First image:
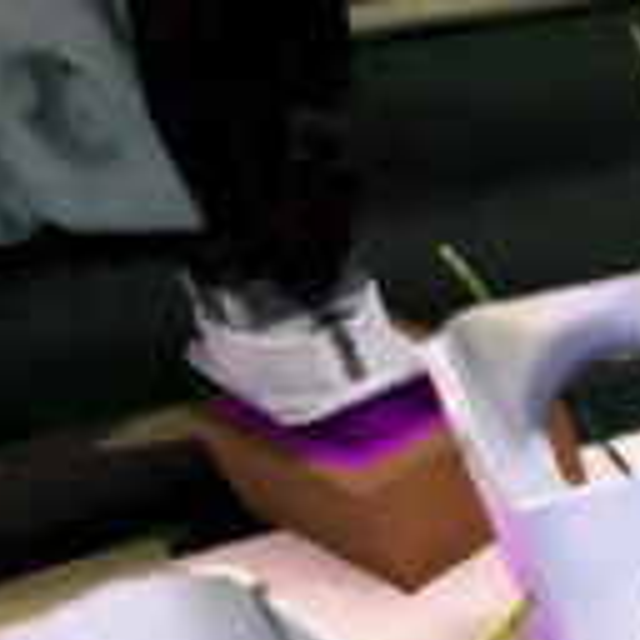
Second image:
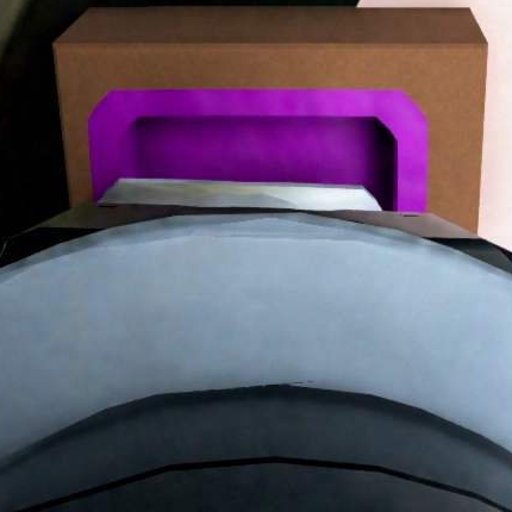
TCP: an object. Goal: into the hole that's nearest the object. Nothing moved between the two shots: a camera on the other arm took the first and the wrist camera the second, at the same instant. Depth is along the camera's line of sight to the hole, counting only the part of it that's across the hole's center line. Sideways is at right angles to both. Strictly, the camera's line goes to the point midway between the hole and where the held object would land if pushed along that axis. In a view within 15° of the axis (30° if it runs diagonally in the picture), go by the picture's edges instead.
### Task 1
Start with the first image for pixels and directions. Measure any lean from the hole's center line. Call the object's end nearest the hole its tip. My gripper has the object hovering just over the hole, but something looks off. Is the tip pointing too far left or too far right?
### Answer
Too far left.

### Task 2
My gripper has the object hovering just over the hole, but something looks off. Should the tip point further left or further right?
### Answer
Further right.

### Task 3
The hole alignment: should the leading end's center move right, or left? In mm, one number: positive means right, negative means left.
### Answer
+8.7

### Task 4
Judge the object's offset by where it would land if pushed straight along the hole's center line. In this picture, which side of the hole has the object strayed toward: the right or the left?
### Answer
It has strayed toward the left.

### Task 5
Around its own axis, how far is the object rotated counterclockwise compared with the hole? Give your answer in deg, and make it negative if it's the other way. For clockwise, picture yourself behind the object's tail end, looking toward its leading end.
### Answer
-4

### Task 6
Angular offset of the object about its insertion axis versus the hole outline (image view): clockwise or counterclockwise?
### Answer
clockwise

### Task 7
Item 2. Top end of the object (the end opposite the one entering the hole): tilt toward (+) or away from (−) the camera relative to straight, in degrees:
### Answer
3°

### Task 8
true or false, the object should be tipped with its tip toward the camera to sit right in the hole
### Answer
true
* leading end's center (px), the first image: (315, 365)
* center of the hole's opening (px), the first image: (364, 394)
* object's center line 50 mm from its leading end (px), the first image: (212, 134)
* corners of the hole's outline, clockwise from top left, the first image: (237, 403), (374, 338), (488, 385), (352, 459)
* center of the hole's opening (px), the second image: (260, 236)
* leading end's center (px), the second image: (238, 297)
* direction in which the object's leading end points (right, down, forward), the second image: [-0.07, -0.36, 0.93]
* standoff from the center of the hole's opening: 9.9 mm
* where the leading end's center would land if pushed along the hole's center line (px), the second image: (243, 272)
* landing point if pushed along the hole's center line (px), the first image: (333, 402)
